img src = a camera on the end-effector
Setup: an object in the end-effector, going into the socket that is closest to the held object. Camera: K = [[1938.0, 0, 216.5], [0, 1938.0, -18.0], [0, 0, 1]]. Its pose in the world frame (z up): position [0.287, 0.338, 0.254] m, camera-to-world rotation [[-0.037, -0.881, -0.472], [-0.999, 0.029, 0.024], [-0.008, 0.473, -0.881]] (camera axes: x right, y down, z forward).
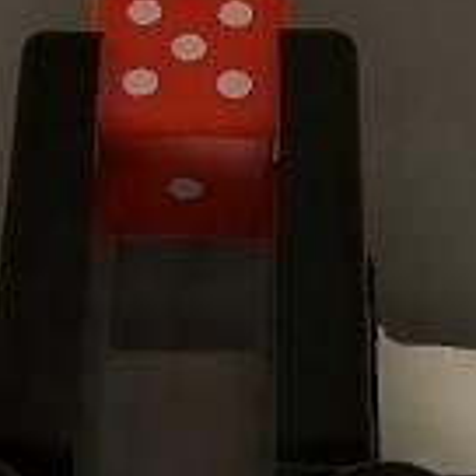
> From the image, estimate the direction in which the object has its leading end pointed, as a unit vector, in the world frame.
[-0.94, 0.05, -0.34]
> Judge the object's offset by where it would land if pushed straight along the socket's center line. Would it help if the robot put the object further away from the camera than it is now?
Yes
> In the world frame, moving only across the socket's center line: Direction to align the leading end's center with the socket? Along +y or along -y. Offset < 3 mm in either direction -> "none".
none
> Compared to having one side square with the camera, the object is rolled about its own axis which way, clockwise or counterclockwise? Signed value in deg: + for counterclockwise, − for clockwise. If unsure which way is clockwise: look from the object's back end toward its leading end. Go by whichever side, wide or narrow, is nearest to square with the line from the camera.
-2
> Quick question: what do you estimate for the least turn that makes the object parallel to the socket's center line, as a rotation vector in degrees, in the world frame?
[-1, -1, 2]
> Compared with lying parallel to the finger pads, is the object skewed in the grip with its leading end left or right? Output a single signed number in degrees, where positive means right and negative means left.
0
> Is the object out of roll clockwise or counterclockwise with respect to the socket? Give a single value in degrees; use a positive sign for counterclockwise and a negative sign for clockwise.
-1
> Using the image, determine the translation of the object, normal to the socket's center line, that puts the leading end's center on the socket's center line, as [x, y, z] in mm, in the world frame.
[1.1, 0.3, -3.0]
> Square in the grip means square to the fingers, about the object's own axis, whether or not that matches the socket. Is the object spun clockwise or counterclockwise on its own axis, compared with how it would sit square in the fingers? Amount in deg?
0 deg
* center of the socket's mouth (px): (190, 262)
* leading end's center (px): (188, 168)
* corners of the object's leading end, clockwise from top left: (100, 93), (281, 97), (281, 248), (89, 243)
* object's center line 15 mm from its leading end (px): (188, 49)
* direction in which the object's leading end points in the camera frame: [-0.01, 0.67, 0.74]
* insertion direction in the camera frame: [0.01, 0.66, 0.75]
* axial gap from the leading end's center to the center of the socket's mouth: 18.8 mm
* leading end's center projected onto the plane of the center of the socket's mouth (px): (193, 292)
